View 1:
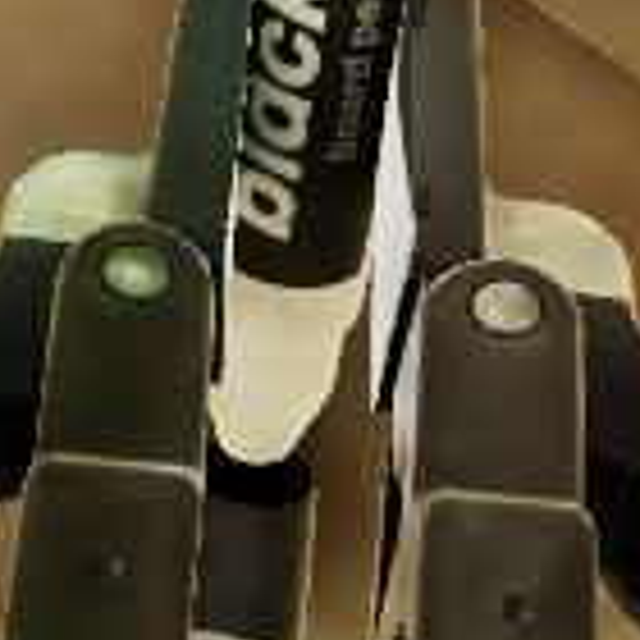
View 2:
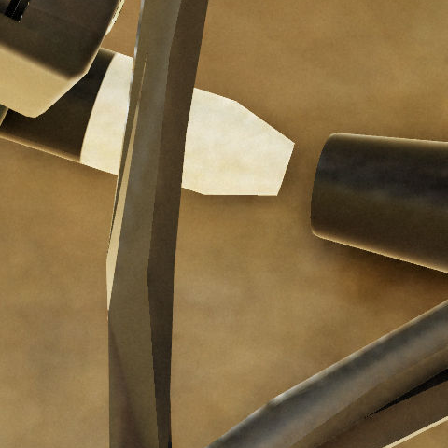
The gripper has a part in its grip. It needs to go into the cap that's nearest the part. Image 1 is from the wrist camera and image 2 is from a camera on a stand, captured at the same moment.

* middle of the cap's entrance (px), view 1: (249, 475)
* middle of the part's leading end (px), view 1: (255, 439)
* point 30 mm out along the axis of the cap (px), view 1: (290, 238)
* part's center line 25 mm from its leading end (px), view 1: (285, 264)
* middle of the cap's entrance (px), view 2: (325, 184)
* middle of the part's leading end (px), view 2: (285, 169)
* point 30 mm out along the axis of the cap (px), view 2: (130, 149)
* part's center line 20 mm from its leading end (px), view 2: (155, 126)
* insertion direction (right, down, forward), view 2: [0.92, 0.17, -0.36]
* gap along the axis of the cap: 5.8 mm
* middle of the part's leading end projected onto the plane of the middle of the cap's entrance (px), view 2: (324, 176)
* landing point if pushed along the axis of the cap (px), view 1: (247, 483)
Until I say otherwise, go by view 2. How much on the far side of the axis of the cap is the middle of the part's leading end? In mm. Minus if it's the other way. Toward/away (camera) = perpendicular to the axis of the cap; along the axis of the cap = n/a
-1.7
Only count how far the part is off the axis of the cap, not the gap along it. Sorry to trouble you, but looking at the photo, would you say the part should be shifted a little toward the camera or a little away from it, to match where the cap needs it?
away
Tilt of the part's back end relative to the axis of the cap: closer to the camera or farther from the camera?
closer
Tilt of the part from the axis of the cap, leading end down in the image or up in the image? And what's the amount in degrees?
8.2 degrees down
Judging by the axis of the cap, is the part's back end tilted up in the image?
yes
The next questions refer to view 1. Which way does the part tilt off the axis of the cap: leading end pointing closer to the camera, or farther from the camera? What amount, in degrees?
13.8 degrees farther
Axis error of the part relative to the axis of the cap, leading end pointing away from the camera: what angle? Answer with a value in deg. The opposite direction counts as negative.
13.8
